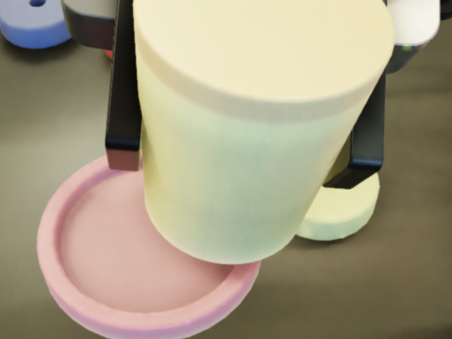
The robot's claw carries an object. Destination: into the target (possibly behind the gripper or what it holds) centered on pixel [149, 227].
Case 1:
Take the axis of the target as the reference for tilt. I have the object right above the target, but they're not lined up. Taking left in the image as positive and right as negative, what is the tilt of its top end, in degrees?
-8°
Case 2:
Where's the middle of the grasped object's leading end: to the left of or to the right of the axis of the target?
right
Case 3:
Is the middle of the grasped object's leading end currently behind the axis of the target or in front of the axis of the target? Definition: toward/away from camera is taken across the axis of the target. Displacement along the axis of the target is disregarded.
behind
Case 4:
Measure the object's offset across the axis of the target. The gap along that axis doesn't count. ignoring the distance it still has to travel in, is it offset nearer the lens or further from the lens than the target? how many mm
further from the lens, 3.6 mm
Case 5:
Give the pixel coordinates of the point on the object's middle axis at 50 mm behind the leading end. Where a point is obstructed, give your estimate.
(262, 20)
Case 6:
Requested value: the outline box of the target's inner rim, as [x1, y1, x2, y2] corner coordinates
[53, 156, 243, 311]
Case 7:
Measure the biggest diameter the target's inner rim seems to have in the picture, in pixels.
191 px
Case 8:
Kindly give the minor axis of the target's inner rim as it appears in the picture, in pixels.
153 px
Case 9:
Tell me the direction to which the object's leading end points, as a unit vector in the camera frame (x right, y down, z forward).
[-0.08, 0.60, 0.79]
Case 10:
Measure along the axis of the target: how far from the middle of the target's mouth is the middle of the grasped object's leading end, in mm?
4.3 mm
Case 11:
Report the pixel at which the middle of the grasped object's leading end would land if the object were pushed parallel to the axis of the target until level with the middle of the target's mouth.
(223, 210)
